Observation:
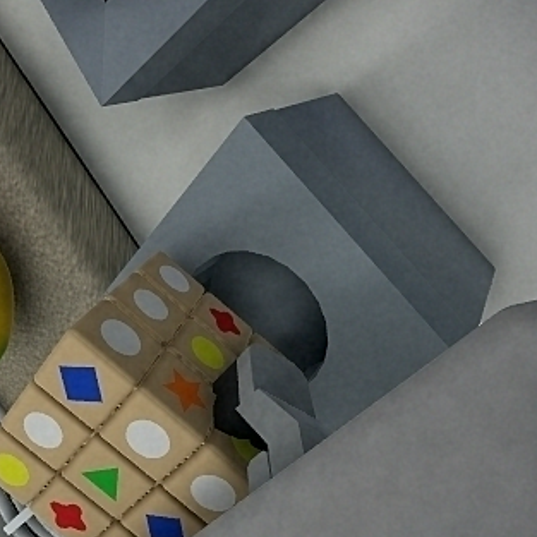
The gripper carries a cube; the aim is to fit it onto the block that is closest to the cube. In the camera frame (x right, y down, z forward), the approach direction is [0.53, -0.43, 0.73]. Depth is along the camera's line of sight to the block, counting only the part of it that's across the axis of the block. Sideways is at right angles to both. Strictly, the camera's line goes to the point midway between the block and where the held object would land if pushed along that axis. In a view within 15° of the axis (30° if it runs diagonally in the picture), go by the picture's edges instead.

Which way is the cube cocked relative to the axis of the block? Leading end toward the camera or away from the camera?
Away

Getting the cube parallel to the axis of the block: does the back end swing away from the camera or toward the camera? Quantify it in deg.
11° away

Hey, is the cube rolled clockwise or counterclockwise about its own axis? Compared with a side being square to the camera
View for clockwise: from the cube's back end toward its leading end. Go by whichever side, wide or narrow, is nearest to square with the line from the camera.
Clockwise

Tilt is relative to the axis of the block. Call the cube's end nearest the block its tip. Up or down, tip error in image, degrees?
Up 10°

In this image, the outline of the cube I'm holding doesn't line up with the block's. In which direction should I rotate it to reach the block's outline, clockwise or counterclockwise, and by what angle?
Clockwise, 4°.

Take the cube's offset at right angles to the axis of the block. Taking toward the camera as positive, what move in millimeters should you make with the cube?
19.1 mm

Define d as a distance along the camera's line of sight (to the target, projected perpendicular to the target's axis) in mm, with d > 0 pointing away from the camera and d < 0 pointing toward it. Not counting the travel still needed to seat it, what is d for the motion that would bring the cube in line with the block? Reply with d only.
-19.1

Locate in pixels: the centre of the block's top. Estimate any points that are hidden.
(249, 327)

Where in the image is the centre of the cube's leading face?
(178, 365)

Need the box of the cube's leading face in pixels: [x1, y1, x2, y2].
[72, 247, 302, 462]

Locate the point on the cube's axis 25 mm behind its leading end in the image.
(152, 406)

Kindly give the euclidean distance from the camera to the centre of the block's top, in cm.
17.6 cm

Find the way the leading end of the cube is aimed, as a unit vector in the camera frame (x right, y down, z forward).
[0.30, -0.44, 0.85]

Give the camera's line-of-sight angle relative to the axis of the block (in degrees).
37

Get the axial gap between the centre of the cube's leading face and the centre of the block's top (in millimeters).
17.0

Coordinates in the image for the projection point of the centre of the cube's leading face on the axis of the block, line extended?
(225, 350)

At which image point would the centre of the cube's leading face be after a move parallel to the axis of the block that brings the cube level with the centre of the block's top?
(204, 342)
